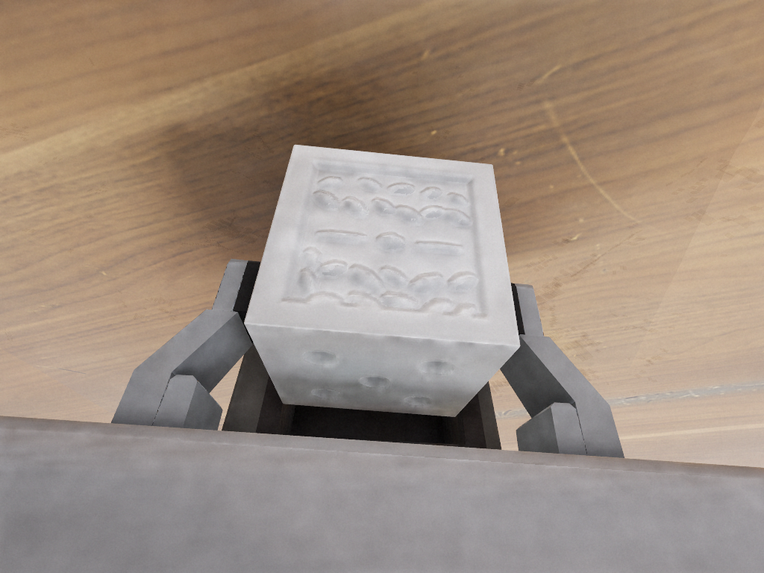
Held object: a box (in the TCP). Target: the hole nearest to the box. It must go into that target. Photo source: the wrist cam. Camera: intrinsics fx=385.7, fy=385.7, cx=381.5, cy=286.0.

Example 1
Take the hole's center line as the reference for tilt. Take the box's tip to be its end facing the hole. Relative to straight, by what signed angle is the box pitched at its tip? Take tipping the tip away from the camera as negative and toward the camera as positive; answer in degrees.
-9°
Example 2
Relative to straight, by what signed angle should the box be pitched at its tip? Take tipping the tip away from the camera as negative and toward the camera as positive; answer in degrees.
+9°
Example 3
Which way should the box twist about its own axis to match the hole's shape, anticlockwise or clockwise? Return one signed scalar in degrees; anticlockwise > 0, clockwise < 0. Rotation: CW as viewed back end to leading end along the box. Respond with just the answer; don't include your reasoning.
+2
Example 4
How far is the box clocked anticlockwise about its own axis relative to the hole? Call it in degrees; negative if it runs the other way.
-2
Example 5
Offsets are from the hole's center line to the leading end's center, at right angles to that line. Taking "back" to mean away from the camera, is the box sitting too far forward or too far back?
too far back
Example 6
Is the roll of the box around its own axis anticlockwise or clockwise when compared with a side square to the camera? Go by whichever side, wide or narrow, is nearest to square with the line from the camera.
anticlockwise
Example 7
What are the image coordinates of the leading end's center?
(375, 332)
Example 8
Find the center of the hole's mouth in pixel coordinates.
(375, 357)
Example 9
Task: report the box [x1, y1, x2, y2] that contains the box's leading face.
[282, 263, 455, 417]
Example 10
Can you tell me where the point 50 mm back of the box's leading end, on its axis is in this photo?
(388, 238)
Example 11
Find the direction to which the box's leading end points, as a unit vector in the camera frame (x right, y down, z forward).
[-0.08, 0.54, 0.84]
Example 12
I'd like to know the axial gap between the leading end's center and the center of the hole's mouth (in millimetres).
11.8 mm
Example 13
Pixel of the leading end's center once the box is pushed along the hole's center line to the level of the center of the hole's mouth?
(372, 351)
